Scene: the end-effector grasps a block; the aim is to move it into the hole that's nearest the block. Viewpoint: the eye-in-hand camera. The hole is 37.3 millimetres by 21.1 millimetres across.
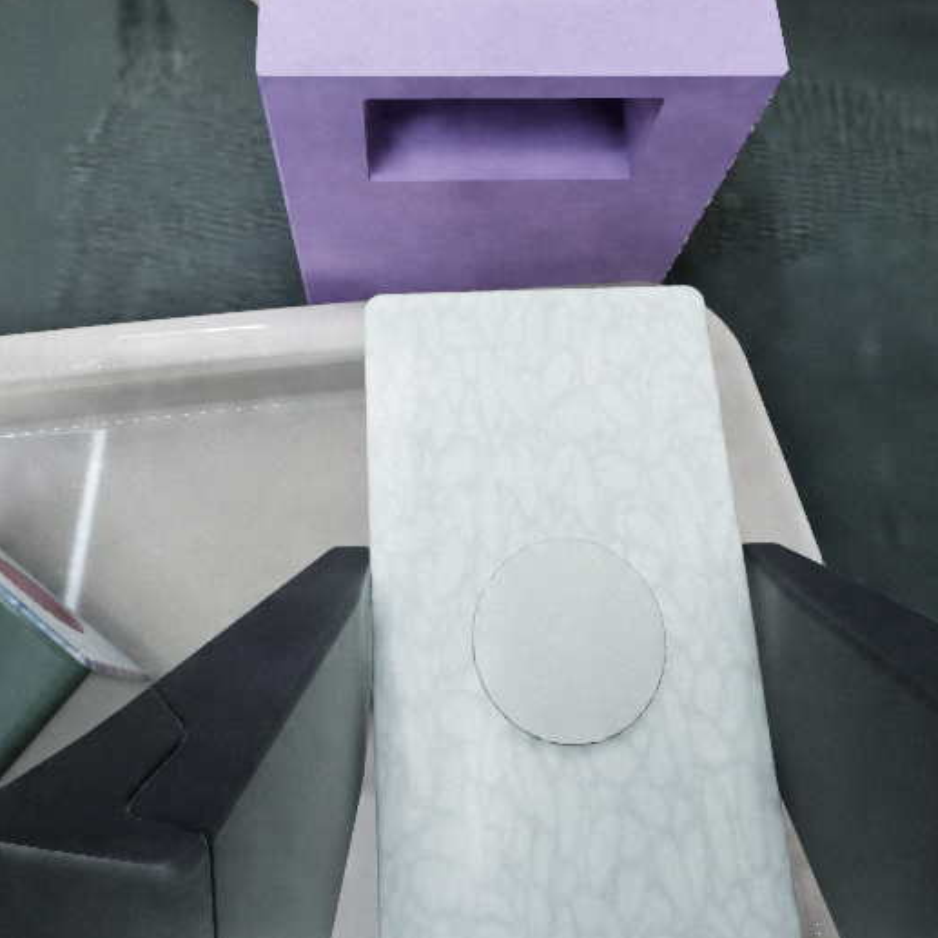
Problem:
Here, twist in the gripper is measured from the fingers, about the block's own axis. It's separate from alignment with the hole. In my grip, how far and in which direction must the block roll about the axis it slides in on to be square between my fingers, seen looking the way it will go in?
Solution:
4° counterclockwise

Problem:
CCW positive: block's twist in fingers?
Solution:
-4°

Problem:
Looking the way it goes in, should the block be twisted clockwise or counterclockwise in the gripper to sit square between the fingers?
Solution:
It should be twisted counterclockwise in the gripper.

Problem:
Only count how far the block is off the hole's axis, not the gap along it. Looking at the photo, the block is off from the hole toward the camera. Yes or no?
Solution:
Yes
